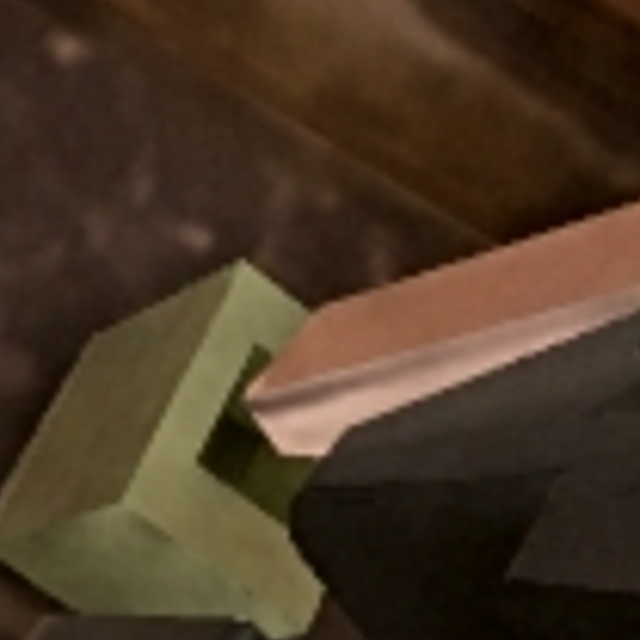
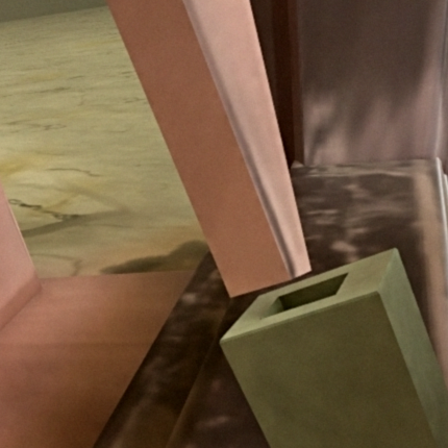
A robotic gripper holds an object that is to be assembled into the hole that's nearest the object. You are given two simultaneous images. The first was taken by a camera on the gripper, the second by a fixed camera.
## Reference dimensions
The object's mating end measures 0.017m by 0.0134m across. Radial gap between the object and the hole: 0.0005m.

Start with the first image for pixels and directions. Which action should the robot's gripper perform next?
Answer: Tilt the object's back end 10 deg toward the top of the picture and 4 deg to the near side, pivoting on its leading end. Roll it 14 deg counterclockwise, as seen from its back end. Shift the object 5.0 mm toward the bottom of the picture and 3.3 mm to the near side. Then push it straight in.
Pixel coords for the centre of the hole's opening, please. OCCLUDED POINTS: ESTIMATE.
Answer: [272, 435]
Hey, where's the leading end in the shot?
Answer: [300, 379]
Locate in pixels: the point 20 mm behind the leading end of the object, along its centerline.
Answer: [411, 367]
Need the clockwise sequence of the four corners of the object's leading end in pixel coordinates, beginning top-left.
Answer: [320, 305], [359, 361], [280, 454], [239, 396]
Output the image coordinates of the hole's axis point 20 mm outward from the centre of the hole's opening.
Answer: [359, 403]
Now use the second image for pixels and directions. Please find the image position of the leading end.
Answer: [269, 284]
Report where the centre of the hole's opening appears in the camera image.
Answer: [304, 295]
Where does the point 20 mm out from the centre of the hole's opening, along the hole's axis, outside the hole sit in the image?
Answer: [268, 210]
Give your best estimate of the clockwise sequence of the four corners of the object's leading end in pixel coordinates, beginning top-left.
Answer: [229, 297], [252, 288], [311, 270], [290, 280]
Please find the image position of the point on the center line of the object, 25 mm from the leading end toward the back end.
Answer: [234, 171]
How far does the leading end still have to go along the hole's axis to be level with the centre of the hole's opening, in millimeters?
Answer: 5.5 mm
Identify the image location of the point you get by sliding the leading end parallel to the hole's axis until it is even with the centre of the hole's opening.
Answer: [279, 306]
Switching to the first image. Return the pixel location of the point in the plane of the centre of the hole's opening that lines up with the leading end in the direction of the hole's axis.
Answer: [278, 388]
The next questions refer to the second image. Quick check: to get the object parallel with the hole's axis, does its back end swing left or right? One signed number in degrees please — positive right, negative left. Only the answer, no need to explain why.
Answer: -6
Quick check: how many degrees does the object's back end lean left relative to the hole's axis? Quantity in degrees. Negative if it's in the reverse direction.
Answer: -6
